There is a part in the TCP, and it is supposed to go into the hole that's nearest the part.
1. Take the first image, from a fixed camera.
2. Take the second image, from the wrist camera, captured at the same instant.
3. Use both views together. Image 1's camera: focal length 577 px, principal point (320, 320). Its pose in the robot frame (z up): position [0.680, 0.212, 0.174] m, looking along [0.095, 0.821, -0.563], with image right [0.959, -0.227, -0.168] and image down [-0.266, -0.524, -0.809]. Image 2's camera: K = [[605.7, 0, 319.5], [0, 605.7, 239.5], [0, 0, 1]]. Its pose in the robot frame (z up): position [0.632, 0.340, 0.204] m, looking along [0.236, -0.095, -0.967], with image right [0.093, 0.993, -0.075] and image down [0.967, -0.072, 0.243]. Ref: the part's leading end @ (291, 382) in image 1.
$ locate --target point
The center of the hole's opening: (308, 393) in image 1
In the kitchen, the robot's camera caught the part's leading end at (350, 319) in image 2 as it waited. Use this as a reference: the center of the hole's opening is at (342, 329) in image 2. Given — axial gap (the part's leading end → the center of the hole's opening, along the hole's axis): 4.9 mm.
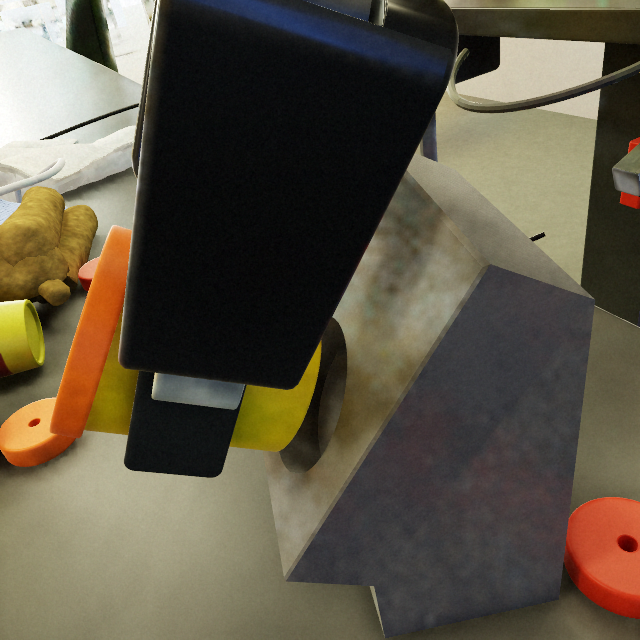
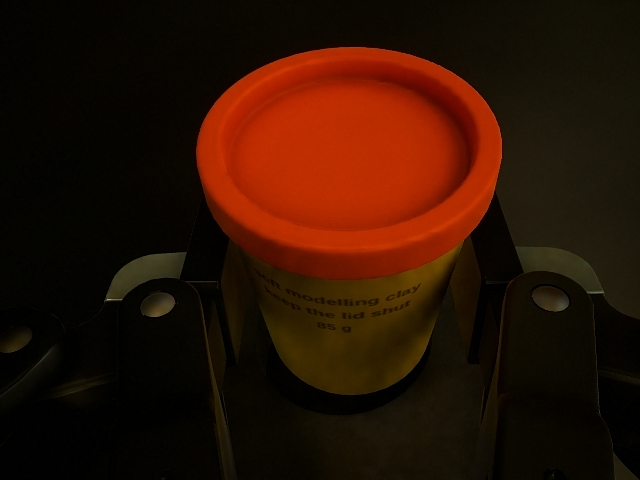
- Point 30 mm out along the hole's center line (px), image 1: (200, 372)
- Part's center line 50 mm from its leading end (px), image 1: (100, 332)
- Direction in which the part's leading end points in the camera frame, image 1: [0.90, 0.27, 0.34]
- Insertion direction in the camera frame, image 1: [0.89, 0.23, 0.39]
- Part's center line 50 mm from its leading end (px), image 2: (347, 150)
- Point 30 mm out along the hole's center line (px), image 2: (328, 244)
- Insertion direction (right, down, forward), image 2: [0.12, 0.67, 0.73]
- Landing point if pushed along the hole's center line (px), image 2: (351, 331)
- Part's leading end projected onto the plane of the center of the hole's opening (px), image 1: (307, 385)
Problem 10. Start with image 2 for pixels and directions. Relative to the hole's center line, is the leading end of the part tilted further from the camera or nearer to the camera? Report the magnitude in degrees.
Further, 1°
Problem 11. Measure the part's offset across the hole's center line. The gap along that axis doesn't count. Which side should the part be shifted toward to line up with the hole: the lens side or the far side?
the far side
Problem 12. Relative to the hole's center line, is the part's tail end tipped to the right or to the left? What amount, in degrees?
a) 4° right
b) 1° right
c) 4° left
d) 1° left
a
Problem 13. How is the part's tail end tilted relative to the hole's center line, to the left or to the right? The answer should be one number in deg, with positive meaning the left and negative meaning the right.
-4
